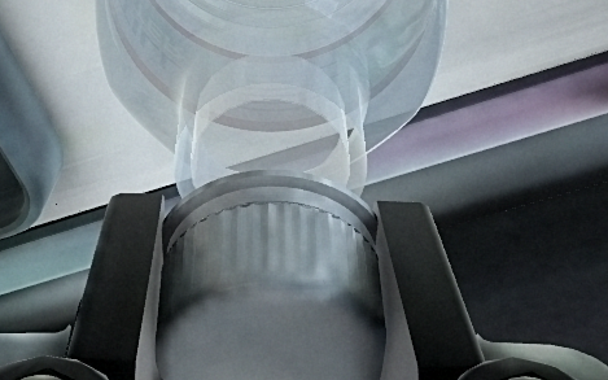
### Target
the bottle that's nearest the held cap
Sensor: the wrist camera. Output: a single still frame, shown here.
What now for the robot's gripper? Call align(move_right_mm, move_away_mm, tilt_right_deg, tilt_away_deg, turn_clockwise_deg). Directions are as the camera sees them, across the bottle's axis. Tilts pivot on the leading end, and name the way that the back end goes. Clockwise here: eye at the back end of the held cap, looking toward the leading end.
align(-0.2, 4.7, -1, -8, 0)
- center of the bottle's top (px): (270,169)
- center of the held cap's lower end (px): (271,255)
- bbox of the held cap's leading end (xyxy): [154, 166, 388, 332]
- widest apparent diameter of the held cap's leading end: 233 px
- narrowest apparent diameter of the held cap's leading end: 166 px
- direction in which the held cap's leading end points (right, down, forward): [0.00, -0.71, 0.70]
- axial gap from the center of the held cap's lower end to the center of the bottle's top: 25.9 mm
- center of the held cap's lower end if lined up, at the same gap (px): (269,287)
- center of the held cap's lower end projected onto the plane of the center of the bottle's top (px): (271,140)
